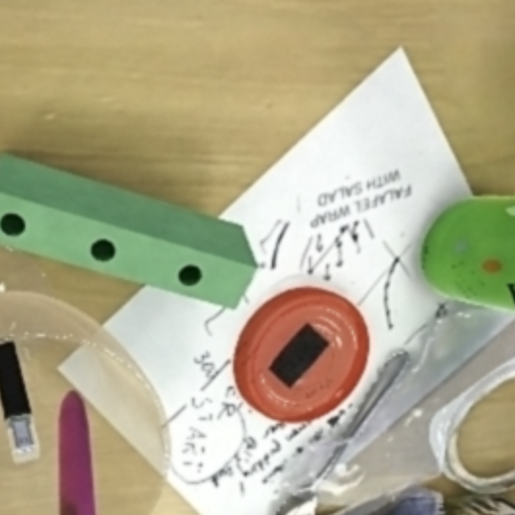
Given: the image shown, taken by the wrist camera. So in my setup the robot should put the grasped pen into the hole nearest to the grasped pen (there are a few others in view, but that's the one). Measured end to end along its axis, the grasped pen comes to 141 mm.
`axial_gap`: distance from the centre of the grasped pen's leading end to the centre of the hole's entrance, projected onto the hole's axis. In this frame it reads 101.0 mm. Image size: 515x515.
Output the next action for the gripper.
Swing the grasped pen's rear end 5° to the left, pivoting on its leading end. Shift the grasped pen 8.5 mm to the right and 3.3 mm nearer to the camera. Then slide it straight in.
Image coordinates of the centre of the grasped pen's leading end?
[72, 391]
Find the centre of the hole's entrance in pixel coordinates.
[103, 250]
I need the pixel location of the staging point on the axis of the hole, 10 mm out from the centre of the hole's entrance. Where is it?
[102, 260]
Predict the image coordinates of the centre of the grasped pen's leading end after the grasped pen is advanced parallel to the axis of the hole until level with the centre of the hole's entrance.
[84, 256]
